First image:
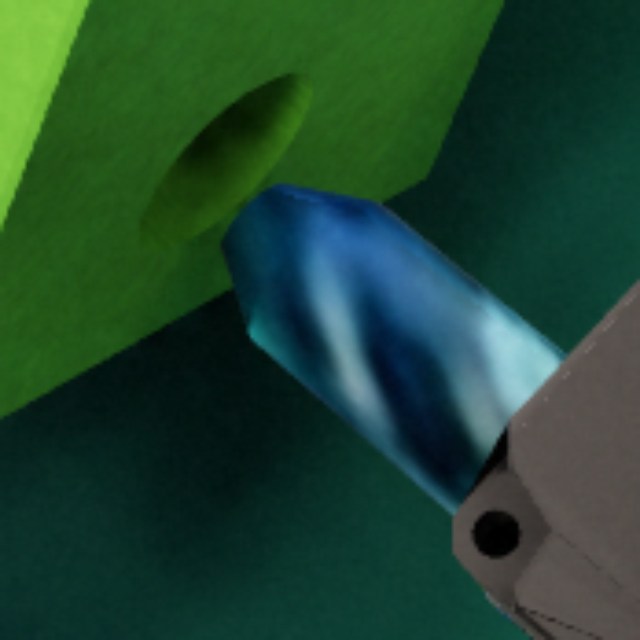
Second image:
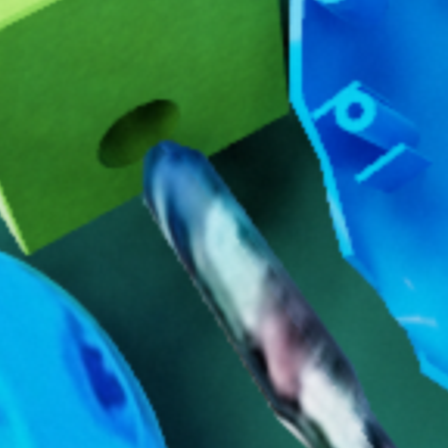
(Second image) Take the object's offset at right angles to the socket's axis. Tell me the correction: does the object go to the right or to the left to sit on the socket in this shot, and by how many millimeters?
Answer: To the left, 1 millimeter
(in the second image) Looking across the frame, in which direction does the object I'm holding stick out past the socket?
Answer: To the right.
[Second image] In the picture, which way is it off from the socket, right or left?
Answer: right
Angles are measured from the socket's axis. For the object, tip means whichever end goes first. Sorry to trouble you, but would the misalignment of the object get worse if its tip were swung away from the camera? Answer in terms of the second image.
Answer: Yes
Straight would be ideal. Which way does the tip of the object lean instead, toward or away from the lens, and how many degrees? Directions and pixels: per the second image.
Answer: Away from the lens, 6°
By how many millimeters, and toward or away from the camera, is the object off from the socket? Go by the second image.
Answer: 4 mm away from the camera.
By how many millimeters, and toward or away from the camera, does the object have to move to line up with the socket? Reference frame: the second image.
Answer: 4 mm toward the camera.
